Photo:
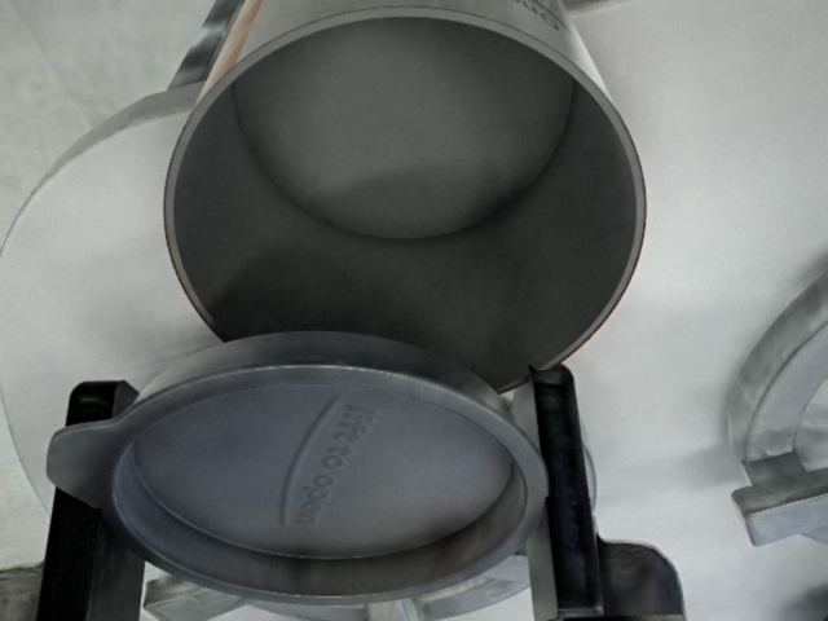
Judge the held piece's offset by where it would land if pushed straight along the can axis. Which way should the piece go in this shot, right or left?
It should go right.

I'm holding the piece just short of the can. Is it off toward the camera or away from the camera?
It's off away from the camera.

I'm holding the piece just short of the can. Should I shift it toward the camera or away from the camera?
I should shift it toward the camera.

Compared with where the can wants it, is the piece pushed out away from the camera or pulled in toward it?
Pushed out

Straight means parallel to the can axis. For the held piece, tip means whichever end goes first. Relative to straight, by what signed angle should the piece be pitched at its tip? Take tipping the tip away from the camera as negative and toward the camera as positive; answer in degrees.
-5°

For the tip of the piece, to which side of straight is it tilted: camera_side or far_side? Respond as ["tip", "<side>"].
["tip", "camera_side"]
